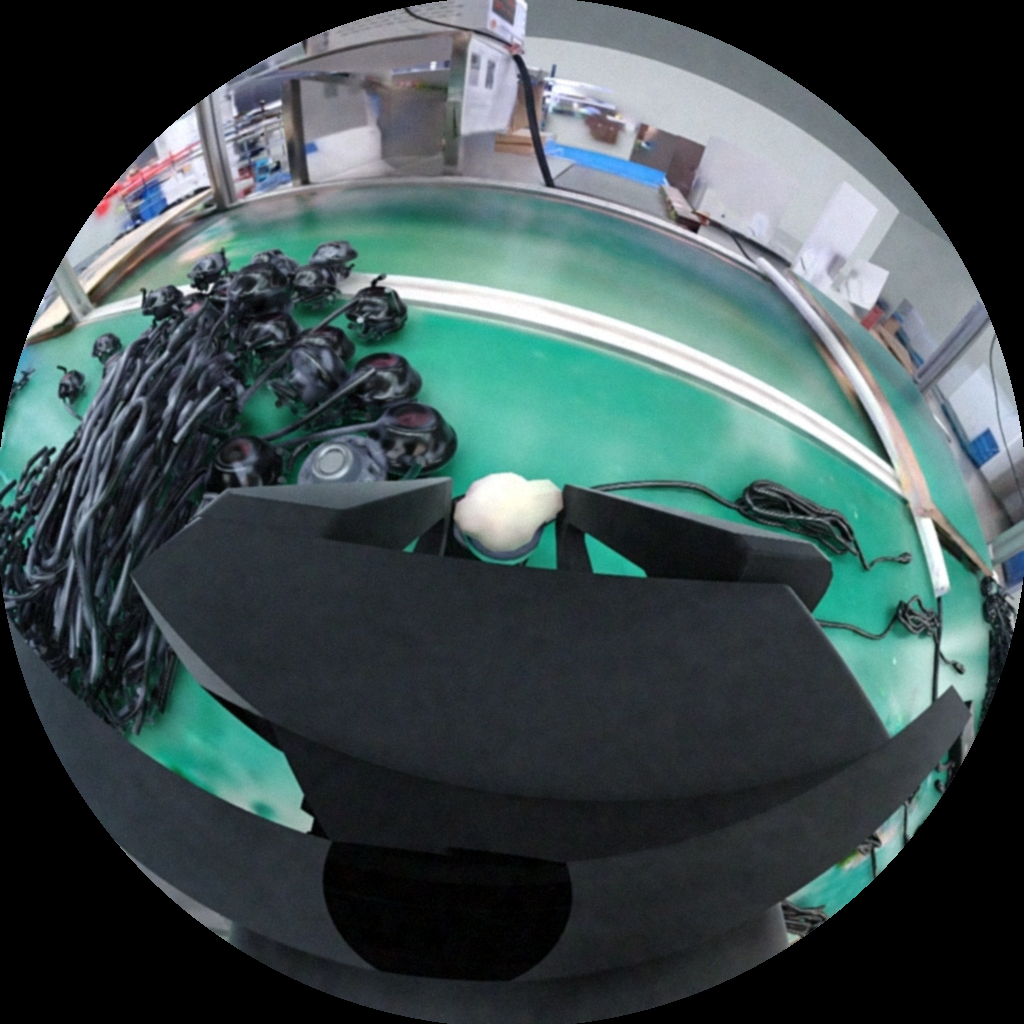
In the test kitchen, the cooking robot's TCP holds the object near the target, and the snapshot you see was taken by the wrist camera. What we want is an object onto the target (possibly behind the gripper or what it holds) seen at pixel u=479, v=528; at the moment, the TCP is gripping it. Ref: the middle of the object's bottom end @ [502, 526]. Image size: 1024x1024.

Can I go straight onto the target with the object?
Not yet. Move the object 7.5 mm to the left and 4.0 mm further from the camera. Then slide it straight on.
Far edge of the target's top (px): [483, 504]
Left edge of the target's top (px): [453, 523]
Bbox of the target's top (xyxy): [452, 504, 505, 553]
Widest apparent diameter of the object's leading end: 80 px
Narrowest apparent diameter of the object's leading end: 74 px
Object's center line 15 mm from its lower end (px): [507, 506]
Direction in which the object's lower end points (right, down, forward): [-0.11, 0.41, 0.90]
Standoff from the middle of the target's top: 13.4 mm
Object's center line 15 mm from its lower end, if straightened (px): [507, 505]
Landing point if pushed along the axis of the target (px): [498, 542]
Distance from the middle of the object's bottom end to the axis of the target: 8.5 mm
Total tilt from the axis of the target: 1°
